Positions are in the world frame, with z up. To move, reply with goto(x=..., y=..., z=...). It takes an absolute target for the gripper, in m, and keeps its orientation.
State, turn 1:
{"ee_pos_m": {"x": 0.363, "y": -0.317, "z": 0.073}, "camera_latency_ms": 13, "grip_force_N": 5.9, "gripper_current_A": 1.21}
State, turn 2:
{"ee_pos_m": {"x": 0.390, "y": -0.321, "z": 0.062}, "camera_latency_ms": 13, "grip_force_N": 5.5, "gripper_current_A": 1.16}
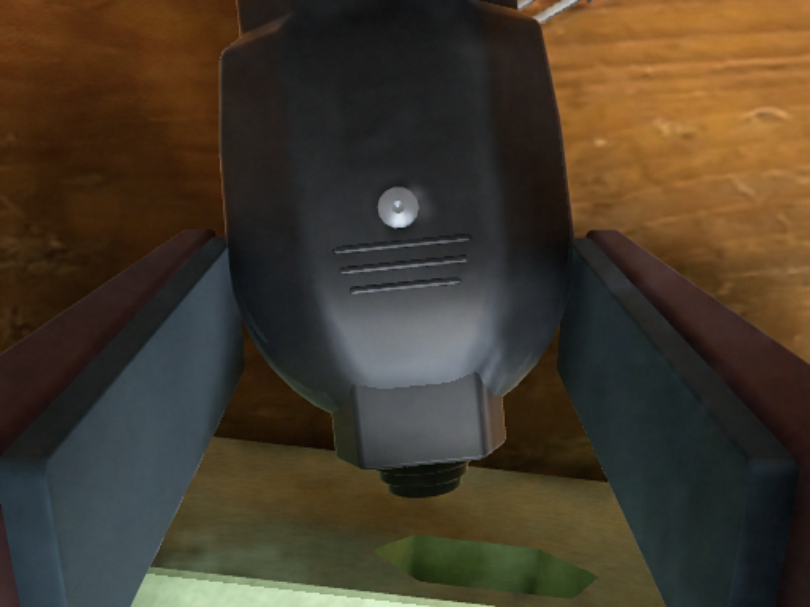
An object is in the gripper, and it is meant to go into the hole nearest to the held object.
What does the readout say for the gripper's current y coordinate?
-0.321
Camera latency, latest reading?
13 ms
